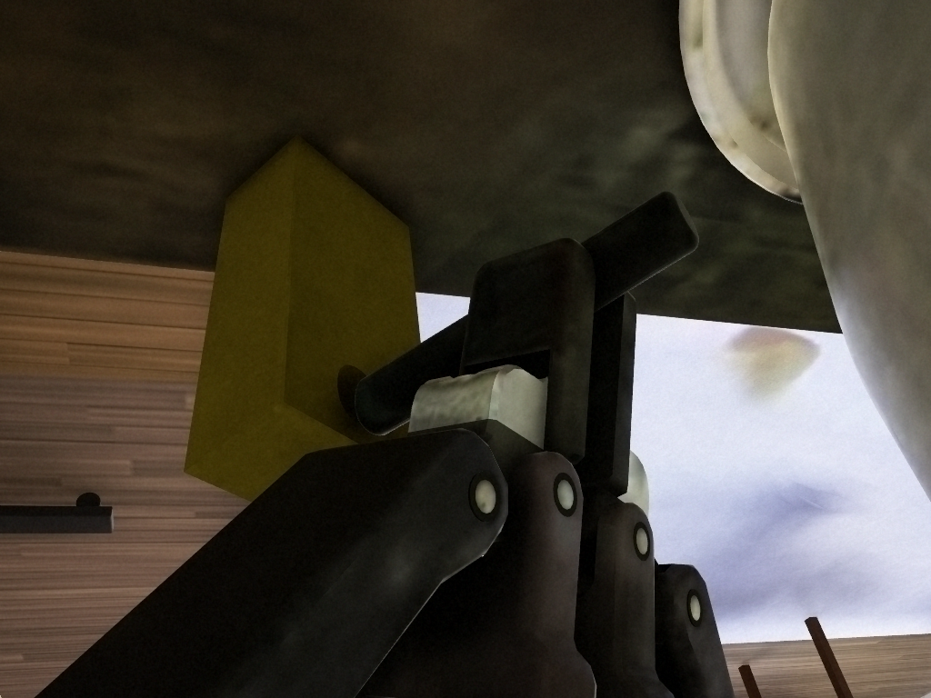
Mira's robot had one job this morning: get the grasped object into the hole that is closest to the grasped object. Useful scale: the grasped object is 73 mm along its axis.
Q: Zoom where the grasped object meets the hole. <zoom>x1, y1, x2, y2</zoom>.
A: <zoom>310, 300, 520, 510</zoom>
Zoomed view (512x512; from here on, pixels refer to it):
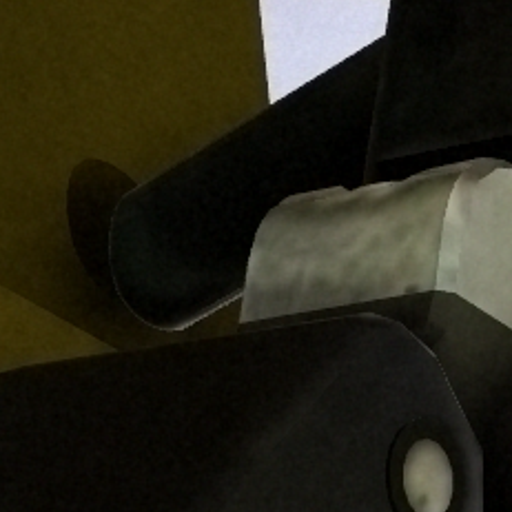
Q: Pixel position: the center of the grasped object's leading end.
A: [140, 268]
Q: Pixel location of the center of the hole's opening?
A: [121, 236]
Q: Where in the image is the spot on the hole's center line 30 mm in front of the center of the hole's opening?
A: [385, 58]
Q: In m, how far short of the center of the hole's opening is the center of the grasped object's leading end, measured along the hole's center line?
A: 0.0039 m
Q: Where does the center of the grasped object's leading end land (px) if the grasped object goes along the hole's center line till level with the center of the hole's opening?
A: [107, 291]
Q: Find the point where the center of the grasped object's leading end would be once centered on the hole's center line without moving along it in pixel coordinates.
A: [154, 214]
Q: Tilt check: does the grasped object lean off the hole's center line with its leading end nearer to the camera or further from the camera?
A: Further
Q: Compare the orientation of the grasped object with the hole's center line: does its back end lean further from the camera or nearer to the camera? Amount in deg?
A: 2 degrees nearer
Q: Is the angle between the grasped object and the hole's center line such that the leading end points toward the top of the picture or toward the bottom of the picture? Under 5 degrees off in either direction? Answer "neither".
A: neither
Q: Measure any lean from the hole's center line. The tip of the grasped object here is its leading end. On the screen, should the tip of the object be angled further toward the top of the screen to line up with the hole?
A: No
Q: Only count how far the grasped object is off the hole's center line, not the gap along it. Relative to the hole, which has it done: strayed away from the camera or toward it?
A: toward
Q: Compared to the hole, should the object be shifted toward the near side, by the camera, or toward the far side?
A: Toward the far side, 6.6 mm.
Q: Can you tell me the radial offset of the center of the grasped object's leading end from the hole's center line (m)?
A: 0.0073
